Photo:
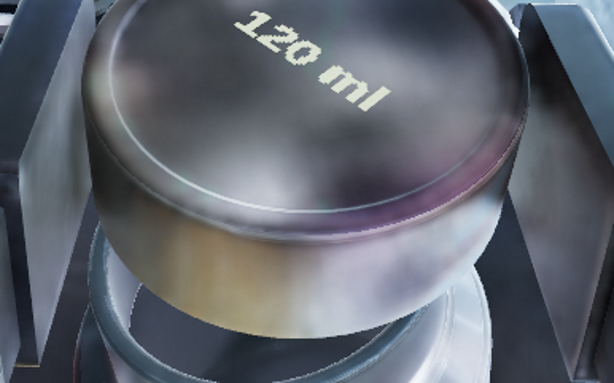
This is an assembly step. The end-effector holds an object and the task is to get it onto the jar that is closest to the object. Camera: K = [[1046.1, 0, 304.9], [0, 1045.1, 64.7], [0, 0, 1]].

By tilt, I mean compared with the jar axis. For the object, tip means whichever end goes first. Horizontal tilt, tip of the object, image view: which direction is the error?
Left
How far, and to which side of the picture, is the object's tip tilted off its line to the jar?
8.2° to the left
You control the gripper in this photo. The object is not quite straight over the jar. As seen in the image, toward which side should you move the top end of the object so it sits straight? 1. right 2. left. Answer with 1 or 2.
2
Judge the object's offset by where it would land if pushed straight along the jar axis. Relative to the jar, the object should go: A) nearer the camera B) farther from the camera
B
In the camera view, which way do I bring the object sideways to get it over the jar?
To the left
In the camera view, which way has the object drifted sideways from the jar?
To the right
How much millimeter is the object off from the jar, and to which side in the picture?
5.5 mm to the right
